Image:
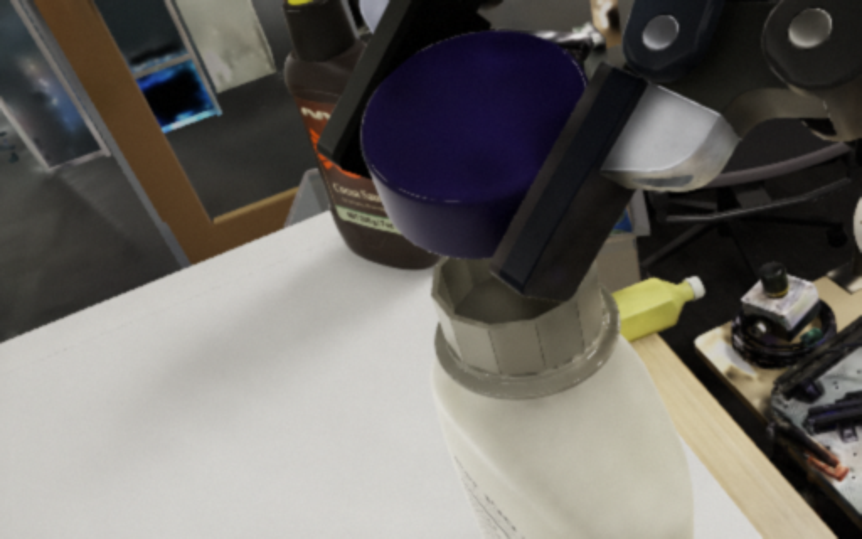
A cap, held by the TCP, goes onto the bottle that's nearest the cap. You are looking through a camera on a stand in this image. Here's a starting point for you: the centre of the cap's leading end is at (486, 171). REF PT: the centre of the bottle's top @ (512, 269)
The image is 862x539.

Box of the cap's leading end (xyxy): [382, 92, 596, 261]
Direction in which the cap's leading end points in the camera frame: [0.24, 0.52, 0.82]

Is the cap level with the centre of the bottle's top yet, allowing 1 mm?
No
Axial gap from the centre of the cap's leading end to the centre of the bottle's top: 0.0244 m
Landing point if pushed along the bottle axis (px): (510, 268)
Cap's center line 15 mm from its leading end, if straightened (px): (469, 100)

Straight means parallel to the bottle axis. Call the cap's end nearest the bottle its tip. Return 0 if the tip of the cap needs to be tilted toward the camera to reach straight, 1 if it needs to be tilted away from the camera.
0

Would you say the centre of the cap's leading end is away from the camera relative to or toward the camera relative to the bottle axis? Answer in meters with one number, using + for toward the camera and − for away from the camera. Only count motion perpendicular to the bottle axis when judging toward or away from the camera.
-0.0004
